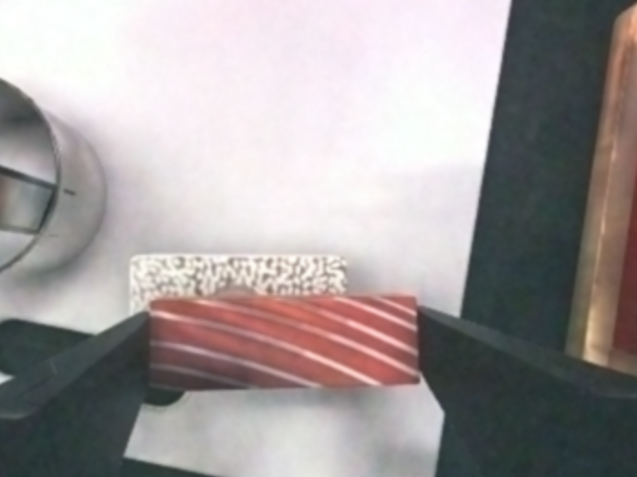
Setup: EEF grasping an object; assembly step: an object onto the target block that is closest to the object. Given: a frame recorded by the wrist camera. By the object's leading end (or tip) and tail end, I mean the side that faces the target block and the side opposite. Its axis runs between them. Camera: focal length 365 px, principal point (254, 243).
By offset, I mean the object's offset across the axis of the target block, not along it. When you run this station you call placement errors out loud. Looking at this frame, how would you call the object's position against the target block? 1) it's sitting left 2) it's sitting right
2
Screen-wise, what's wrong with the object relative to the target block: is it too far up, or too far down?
It's too far down on the screen.
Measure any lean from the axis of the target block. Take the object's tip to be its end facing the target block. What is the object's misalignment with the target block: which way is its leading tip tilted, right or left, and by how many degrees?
Left, 4 degrees
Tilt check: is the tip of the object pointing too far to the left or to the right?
left
